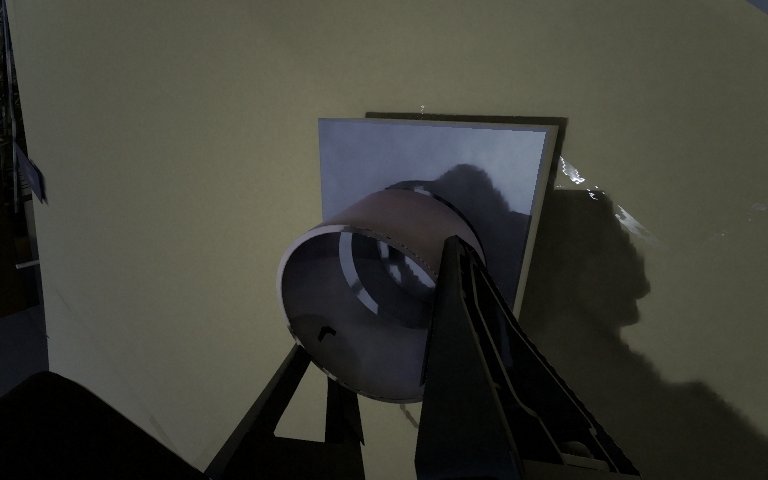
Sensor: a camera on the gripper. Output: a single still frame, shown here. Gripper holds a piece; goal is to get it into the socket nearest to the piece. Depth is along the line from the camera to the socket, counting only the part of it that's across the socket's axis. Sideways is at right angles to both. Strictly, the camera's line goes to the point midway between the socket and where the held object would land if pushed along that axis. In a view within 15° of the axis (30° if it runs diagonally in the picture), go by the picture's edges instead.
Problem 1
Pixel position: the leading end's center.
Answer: (403, 267)
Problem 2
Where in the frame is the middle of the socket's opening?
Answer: (411, 262)
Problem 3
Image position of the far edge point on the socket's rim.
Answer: (369, 295)
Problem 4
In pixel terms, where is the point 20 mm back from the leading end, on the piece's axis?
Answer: (388, 286)
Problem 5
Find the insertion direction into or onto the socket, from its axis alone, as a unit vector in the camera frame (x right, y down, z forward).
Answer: [0.51, -0.30, 0.80]
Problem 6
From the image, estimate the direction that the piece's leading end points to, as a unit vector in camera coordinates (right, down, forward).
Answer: [0.41, -0.39, 0.83]
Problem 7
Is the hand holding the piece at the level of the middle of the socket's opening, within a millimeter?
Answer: No
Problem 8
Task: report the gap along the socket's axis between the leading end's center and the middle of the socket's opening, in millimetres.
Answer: 14
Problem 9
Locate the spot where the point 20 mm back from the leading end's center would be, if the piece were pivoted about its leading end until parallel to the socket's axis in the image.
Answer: (383, 283)
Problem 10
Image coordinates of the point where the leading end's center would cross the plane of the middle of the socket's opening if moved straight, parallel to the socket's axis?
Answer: (415, 257)
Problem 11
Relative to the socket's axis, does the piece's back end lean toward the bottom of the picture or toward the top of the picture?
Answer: Down
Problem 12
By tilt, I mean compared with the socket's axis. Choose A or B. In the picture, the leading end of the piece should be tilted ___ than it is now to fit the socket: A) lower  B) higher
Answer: A
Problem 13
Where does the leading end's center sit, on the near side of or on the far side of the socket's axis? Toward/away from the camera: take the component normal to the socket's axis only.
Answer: Near side
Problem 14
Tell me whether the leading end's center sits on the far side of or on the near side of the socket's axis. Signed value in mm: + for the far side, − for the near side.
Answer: -4
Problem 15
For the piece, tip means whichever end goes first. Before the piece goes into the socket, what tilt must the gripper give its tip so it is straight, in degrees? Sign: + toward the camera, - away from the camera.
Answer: +2°
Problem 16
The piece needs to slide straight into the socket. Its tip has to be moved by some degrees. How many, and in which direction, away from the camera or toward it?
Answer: 2 degrees, toward the camera.
